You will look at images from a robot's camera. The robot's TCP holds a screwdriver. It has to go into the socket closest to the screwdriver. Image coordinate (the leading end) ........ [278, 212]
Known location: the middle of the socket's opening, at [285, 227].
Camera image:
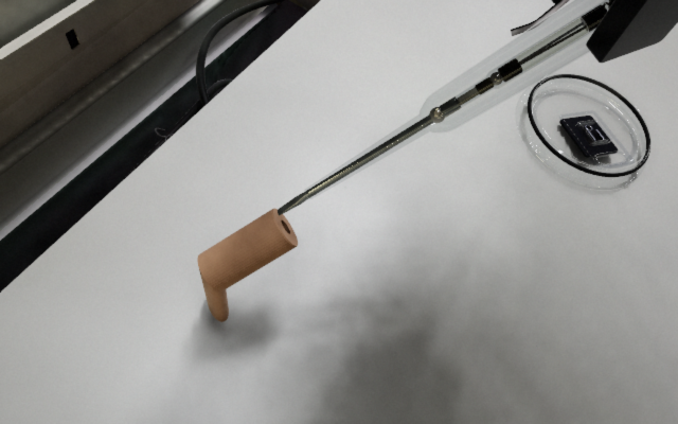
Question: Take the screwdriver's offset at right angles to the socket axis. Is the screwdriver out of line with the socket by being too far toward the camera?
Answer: Yes

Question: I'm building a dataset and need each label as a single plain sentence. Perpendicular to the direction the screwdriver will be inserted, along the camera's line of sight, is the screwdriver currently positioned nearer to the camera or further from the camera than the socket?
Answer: It is positioned nearer to the camera.

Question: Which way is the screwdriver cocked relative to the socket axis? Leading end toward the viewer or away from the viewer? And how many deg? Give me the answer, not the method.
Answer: 11° away

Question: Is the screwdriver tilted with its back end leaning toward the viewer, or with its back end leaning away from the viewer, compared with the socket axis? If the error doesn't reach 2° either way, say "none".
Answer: toward

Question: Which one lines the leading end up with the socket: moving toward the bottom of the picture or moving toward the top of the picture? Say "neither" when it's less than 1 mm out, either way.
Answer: down
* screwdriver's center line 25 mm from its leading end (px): [334, 178]
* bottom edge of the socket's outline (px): [290, 234]
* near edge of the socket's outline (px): [284, 228]
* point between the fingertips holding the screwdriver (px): [601, 13]
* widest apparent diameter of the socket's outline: 16 px
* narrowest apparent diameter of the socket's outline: 4 px
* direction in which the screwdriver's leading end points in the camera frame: [-0.82, 0.48, 0.32]
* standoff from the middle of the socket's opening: 1.5 mm
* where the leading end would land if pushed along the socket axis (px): [274, 215]
